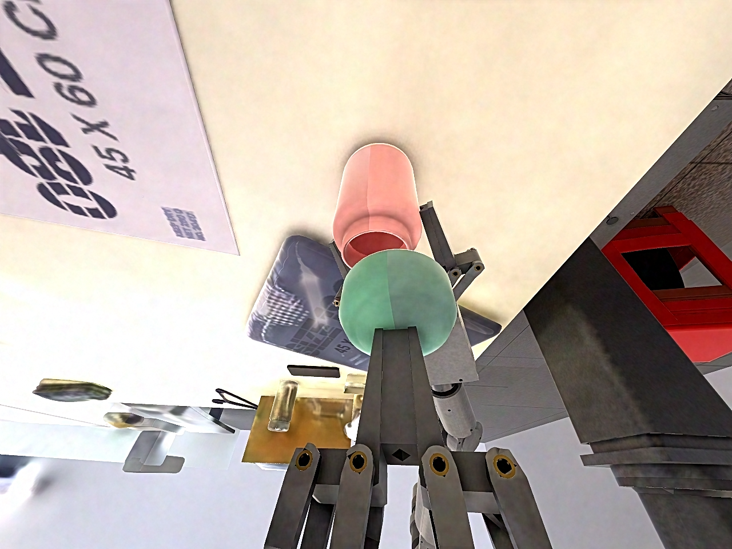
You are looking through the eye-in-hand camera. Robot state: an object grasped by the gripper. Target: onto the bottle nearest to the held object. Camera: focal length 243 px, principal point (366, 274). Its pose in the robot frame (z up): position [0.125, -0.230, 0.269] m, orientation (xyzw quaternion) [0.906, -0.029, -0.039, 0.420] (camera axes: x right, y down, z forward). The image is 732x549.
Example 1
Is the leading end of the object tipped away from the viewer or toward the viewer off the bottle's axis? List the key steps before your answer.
If it were straight, the object would be seen about 54° from end-on
It's seen about 39° from end-on
Its back end leans 54 - 39 = 15° toward the viewer, so its leading end points away from the viewer
Answer: Away

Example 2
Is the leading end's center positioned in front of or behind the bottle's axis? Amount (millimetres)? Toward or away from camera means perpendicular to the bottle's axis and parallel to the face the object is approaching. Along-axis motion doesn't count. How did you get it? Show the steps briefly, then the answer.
Leading end at (395, 291), bottle at (376, 254)
Gap along the axis ≈ 38.0 mm
Pushed straight on, it lands at (393, 253)
Its miss has a component of 1.1 px toward the viewer
Scale that way ≈ 0.88 px/mm
Offset = 1.1 / 0.88 = 1.2 mm
Answer: In front, 1.2 mm

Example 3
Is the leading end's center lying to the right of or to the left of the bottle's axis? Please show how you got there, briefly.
Leading end at (395, 291), bottle at (376, 254)
Gap along the axis ≈ 38.0 mm
Pushed straight on, it lands at (393, 253)
Its miss has a component of 17.8 px to the right
Scale that way ≈ 1.24 px/mm
Offset = 17.8 / 1.24 = 14.4 mm
Answer: Right

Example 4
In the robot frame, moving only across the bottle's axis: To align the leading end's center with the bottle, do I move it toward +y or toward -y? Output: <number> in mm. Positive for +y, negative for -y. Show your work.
Move to the right ≈ -14.3 mm, along [1.00, -0.02, 0.00]
Move away from the viewer ≈ 1.3 mm, along [-0.02, -1.00, 0.00]
y: -14.3 × -0.02 + 1.3 × -1.0 = -1.0 mm
Answer: -1.0

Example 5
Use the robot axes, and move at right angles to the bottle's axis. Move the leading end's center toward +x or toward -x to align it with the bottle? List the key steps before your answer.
Move to the right ≈ -14.3 mm, along [1.00, -0.02, 0.00]
Move away from the viewer ≈ 1.3 mm, along [-0.02, -1.00, 0.00]
x: -14.3 × 1.0 + 1.3 × -0.02 = -14.3 mm
Answer: -x

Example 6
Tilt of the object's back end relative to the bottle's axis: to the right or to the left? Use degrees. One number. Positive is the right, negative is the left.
-1

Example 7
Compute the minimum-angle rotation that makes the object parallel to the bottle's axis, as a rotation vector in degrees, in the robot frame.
[15, 1, 0]

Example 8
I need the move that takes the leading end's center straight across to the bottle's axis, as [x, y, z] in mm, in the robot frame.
[-14.4, -1.0, 0.0]

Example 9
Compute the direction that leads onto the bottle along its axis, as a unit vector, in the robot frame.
[0.00, 0.00, -1.00]
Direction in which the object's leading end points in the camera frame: [0.08, -0.57, 0.82]
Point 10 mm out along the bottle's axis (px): (375, 264)
